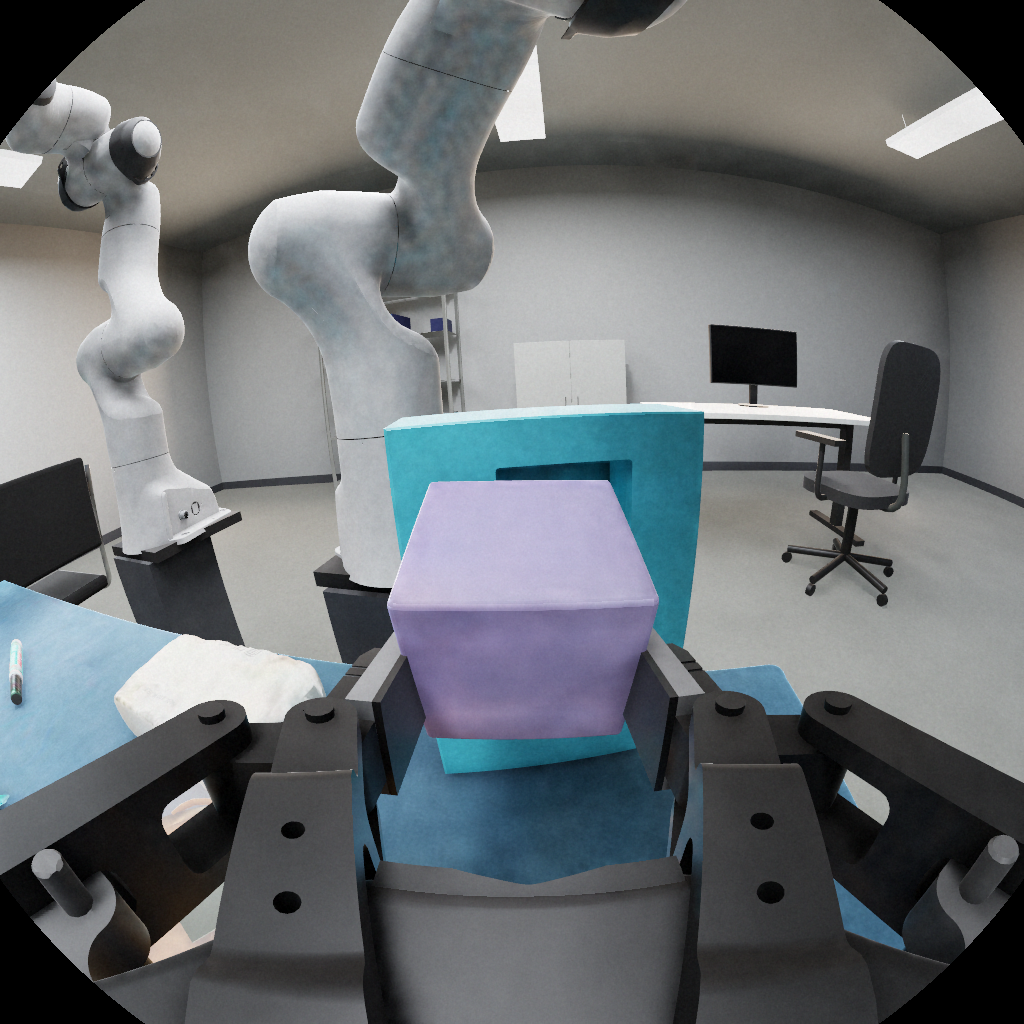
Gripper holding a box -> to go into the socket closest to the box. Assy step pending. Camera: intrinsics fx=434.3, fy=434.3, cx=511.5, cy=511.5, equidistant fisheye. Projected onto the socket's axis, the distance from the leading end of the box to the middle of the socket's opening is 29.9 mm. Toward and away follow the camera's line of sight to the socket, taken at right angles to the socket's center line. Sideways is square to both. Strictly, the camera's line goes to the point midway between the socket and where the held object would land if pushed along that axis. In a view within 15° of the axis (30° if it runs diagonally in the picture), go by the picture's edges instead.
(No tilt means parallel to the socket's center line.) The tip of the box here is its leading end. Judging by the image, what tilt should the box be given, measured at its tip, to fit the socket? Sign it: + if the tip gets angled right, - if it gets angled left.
-11°
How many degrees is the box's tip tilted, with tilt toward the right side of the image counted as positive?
11°
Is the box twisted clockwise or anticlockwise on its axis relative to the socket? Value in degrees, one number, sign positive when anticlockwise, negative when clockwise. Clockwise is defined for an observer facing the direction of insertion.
-1
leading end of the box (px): (520, 551)
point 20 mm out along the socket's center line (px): (580, 548)
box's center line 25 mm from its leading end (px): (521, 608)
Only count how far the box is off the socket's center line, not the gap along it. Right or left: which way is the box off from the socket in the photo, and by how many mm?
Left, 17.8 mm
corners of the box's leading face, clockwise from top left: (429, 480), (608, 477), (594, 608), (448, 611)
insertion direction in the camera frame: [-0.10, -0.30, 0.95]
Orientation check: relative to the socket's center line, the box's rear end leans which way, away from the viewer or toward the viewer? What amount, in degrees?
10° away
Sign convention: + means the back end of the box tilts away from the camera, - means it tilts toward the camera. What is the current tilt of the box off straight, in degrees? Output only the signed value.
+10
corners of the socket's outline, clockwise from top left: (495, 468), (632, 459), (628, 581), (504, 595)
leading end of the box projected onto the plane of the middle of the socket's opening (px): (510, 521)
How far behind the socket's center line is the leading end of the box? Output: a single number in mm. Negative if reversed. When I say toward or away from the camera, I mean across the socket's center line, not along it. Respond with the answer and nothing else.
-13.2
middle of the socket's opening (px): (567, 529)
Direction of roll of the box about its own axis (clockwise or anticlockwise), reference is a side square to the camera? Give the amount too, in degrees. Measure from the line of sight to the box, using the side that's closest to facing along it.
0°
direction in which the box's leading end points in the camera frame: [0.00, -0.52, 0.86]
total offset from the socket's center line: 22.1 mm
